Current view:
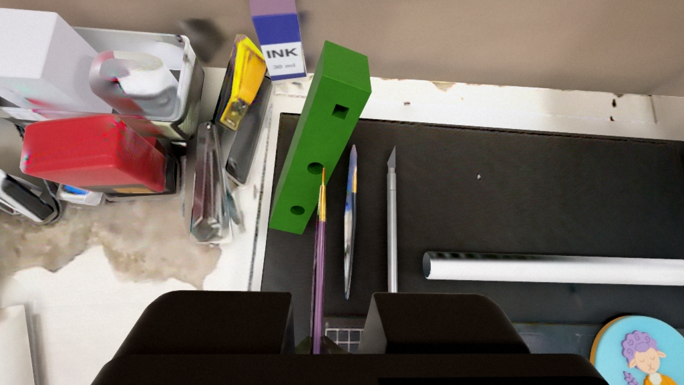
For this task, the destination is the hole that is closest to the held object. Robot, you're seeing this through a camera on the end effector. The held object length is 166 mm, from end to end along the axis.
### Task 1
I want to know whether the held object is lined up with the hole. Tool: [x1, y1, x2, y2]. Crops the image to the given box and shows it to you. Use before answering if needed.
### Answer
[270, 130, 370, 230]
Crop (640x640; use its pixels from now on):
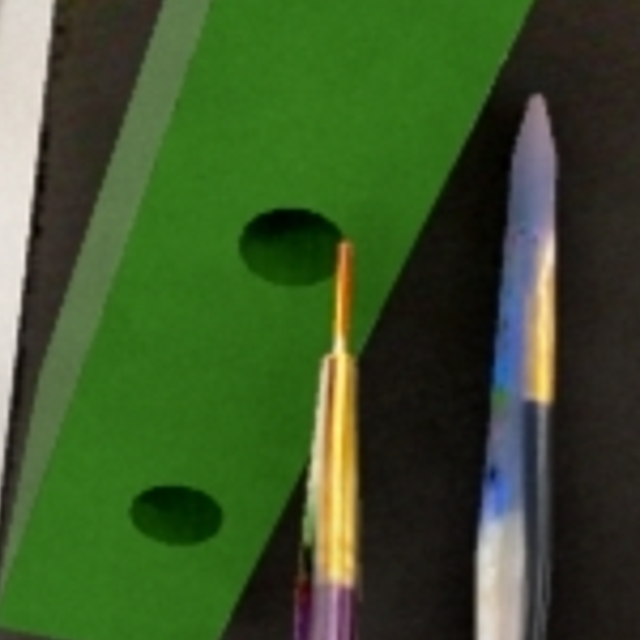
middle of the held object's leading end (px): (345, 245)
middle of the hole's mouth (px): (292, 247)
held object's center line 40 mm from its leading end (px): (327, 623)
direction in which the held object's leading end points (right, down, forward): [0.01, -0.87, 0.49]
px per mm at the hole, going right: 10.1
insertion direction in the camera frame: [0.00, -0.73, 0.68]
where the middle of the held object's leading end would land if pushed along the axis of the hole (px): (346, 229)
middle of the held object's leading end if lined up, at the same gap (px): (291, 263)
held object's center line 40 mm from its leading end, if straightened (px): (327, 565)
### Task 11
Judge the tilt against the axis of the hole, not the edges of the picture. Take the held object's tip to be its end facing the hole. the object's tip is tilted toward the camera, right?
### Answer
yes
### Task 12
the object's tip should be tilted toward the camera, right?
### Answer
no
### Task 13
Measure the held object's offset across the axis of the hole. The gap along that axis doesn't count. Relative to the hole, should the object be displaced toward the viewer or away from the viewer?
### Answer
Away from the viewer
